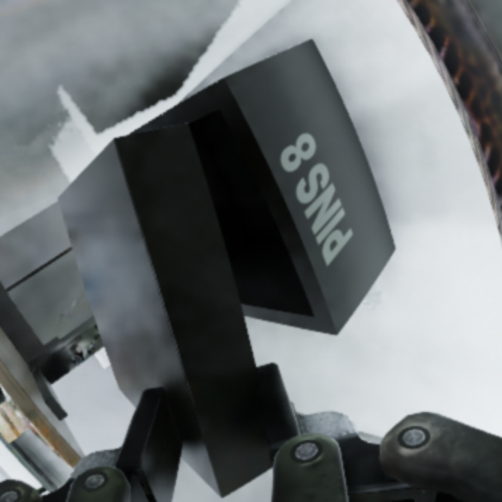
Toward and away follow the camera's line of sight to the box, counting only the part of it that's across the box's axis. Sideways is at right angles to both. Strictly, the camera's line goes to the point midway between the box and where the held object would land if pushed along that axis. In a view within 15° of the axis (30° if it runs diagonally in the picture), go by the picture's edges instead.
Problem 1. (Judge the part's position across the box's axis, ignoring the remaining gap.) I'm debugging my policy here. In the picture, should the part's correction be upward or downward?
Upward
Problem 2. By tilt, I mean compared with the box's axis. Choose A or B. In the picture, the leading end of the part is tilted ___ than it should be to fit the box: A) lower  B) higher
A
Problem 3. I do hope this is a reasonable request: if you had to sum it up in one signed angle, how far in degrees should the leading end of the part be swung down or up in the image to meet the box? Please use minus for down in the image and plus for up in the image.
+15.9°
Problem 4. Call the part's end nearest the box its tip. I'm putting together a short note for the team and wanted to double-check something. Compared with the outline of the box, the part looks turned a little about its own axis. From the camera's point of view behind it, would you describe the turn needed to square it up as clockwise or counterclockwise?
Clockwise
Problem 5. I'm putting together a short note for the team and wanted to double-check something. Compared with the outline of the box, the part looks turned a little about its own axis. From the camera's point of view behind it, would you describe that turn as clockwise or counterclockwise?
Counterclockwise
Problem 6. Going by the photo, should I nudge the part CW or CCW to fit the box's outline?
Nudge it 3.4° CW.
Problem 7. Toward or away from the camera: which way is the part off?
Toward the camera
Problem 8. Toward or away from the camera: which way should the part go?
Away from the camera
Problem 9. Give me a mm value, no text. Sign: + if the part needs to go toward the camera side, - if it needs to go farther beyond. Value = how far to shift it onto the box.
-7.5
